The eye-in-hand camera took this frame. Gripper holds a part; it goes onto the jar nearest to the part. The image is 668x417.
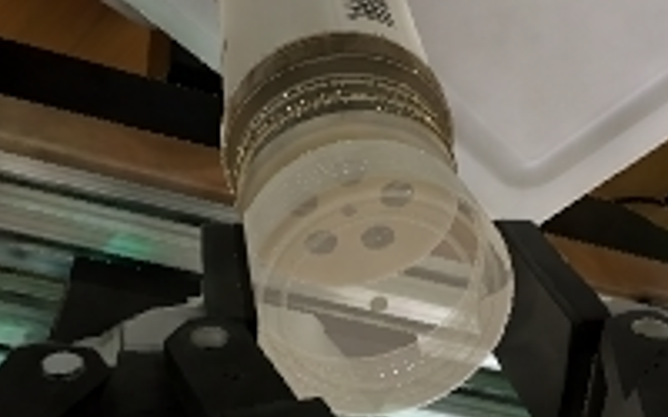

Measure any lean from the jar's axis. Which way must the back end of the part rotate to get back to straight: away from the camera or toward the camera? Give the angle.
Away from the camera, 17°
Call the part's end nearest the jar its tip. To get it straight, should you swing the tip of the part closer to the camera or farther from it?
closer
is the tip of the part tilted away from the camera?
yes
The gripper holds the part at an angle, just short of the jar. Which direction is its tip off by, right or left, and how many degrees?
Left, 5 degrees
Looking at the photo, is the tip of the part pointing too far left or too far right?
It's pointing too far left.
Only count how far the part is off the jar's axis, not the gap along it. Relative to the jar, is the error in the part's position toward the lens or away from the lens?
Away from the lens
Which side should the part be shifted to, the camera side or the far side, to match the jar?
The camera side, 4.3 mm.
